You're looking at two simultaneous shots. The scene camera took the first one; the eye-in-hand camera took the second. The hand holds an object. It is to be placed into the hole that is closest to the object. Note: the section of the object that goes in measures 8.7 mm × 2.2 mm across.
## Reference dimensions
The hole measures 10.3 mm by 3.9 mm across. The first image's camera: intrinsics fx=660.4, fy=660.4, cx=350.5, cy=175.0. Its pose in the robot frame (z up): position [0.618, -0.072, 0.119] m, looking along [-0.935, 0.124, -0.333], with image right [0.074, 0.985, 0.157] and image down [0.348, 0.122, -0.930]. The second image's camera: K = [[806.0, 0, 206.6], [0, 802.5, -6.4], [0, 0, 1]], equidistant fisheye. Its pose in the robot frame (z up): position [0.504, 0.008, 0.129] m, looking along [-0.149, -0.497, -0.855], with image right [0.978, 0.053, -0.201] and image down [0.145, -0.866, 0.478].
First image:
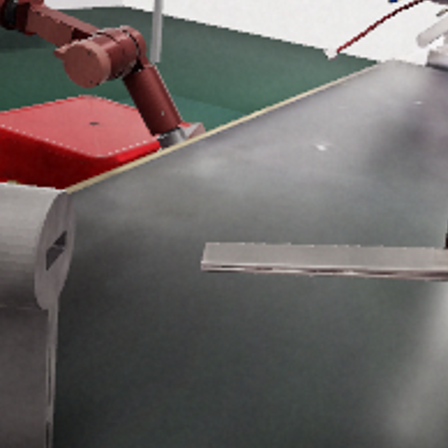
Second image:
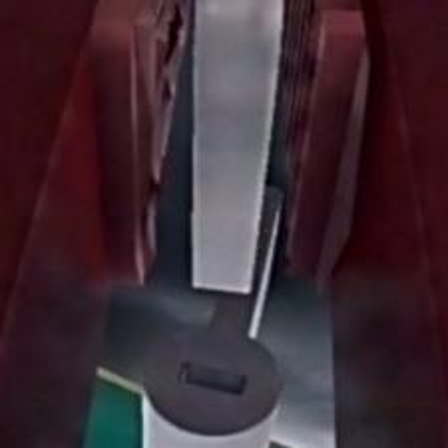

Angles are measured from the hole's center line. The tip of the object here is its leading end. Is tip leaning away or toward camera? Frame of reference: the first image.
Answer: away

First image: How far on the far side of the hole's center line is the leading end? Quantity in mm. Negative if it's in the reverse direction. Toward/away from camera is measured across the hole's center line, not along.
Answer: -0.9

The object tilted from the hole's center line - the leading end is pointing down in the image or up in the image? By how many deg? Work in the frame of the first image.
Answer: Down, 4°

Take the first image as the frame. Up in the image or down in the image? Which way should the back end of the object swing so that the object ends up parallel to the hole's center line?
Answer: Down
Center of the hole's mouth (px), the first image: (56, 249)
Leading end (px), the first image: (203, 256)
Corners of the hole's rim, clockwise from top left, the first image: (65, 231), (64, 248), (47, 269), (47, 251)
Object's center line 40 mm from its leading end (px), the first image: (396, 263)
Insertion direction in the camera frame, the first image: [-0.98, -0.12, -0.12]
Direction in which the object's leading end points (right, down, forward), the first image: [-0.99, -0.05, -0.10]
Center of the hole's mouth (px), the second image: (212, 378)
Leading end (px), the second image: (221, 284)
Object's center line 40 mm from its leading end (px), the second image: (238, 75)
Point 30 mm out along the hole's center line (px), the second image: (224, 270)
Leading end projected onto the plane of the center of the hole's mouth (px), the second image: (210, 388)
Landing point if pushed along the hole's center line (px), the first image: (56, 240)

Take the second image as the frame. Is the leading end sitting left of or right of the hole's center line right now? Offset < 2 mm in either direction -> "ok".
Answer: ok
